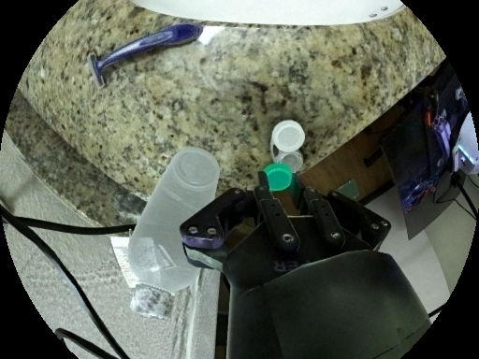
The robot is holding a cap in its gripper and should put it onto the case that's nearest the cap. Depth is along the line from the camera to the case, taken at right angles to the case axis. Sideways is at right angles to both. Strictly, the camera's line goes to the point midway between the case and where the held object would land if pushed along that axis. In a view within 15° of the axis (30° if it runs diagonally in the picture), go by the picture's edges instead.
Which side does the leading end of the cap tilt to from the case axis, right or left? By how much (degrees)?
1° right
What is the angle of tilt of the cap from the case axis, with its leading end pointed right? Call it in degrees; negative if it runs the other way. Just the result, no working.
1
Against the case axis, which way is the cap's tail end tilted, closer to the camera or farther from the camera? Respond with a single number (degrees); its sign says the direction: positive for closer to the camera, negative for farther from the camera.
0
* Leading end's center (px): (276, 175)
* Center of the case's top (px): (290, 164)
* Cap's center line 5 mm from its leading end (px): (277, 178)
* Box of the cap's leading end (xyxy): [262, 162, 291, 185]
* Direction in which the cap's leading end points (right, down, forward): [0.04, -0.66, 0.75]
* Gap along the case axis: 9.2 mm
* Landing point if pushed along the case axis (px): (275, 169)
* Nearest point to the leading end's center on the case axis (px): (292, 169)
